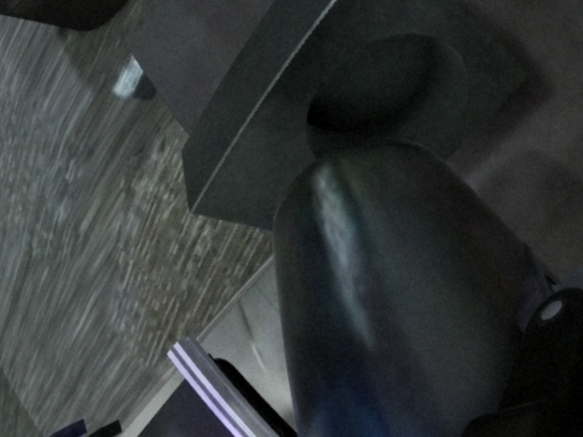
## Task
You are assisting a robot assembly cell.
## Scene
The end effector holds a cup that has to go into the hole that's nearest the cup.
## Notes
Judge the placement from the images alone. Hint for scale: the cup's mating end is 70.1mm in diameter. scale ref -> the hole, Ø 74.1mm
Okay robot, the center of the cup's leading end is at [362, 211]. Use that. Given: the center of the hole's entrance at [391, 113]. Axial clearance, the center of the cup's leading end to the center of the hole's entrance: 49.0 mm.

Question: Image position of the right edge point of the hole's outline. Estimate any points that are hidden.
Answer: [466, 70]
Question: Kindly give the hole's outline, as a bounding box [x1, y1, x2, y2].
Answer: [306, 33, 468, 178]
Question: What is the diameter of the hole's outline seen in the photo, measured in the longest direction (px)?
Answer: 177
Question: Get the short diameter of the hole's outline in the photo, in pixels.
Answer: 127
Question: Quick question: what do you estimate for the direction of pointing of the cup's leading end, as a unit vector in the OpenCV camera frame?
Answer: [-0.39, -0.70, 0.61]
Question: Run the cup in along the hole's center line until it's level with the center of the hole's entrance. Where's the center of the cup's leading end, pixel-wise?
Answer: [318, 122]
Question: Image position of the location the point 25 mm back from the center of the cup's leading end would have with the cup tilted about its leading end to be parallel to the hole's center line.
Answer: [394, 272]
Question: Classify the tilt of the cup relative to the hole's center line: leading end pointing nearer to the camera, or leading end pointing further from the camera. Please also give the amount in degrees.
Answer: 3° further
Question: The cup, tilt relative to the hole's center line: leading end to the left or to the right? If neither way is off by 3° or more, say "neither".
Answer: neither
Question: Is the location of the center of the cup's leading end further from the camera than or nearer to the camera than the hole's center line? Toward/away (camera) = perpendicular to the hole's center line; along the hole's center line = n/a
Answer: Nearer
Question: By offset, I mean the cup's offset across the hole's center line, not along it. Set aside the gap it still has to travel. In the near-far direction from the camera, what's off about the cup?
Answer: It's too near the camera.
